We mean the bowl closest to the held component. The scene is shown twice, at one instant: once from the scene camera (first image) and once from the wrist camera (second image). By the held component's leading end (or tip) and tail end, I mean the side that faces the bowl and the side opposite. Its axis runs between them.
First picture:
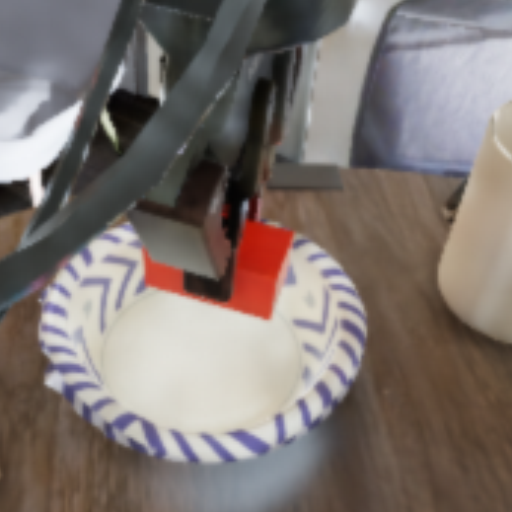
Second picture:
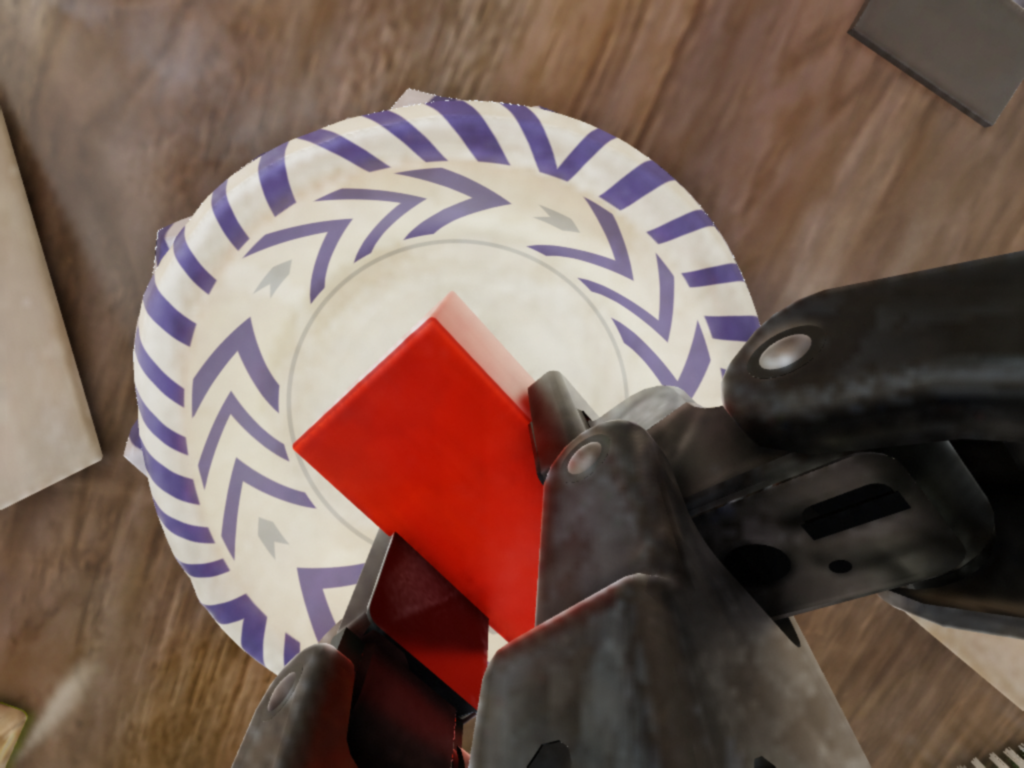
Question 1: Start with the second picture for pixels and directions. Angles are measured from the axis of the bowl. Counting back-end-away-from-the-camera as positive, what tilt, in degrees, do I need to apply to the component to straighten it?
-4 degrees
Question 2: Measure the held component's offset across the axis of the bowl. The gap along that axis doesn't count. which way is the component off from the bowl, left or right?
right
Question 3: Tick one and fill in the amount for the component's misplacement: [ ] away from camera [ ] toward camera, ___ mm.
Toward camera, 6 mm
